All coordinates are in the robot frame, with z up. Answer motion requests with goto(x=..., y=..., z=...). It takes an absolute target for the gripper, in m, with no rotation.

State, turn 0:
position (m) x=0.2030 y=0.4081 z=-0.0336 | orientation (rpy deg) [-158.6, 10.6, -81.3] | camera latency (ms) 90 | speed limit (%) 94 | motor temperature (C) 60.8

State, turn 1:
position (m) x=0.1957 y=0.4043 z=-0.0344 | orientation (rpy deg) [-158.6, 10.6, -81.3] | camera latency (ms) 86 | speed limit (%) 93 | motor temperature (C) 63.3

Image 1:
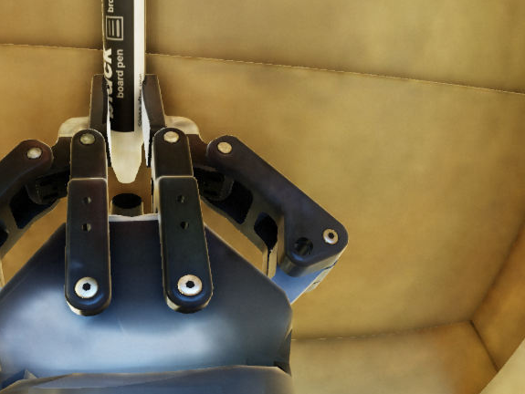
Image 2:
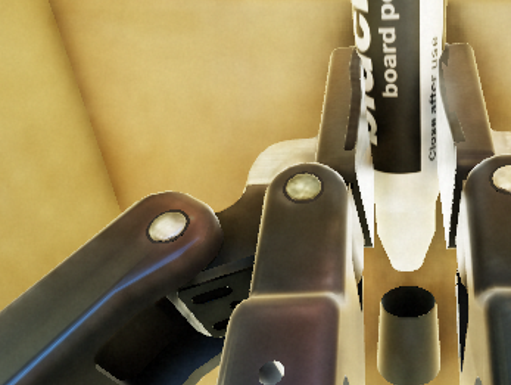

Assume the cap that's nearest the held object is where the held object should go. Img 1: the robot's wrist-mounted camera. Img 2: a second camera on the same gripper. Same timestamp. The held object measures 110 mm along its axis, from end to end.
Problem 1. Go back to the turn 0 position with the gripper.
goto(x=0.2030, y=0.4081, z=-0.0336)
